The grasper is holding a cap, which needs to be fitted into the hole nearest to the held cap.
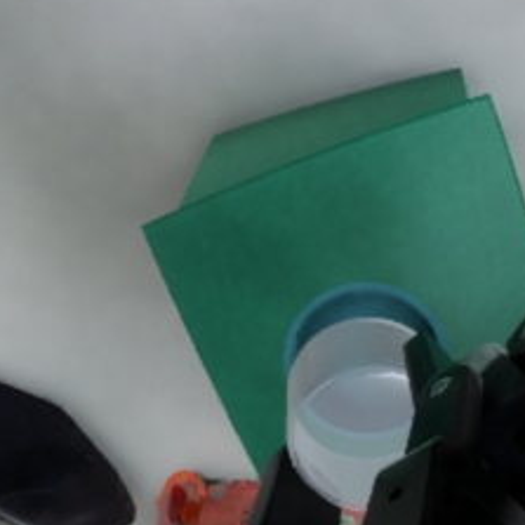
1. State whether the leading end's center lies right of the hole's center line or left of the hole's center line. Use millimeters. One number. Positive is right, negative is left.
0.3

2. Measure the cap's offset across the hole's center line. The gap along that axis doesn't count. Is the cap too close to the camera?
No.

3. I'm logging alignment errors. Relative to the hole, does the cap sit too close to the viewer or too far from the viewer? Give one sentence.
It sits too far from the viewer.

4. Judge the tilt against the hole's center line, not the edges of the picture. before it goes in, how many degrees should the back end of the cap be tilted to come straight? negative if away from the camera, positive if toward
+3°

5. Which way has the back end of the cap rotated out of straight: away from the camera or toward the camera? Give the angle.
Away from the camera, 3°

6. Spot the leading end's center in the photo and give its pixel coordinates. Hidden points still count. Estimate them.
(367, 393)

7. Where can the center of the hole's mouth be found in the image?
(366, 365)

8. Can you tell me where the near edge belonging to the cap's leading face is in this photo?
(368, 317)

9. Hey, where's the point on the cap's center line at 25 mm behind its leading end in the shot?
(374, 440)

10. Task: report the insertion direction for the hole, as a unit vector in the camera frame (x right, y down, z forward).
[0.03, -0.33, 0.94]

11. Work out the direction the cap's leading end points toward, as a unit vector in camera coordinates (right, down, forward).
[-0.04, -0.38, 0.93]

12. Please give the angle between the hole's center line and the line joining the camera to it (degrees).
22 degrees

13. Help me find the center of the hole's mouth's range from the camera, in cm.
17.6 cm

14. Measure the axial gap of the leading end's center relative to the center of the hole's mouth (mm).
16.6 mm

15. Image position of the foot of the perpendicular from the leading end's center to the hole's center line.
(366, 387)

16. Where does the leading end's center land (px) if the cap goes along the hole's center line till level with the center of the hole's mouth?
(367, 371)
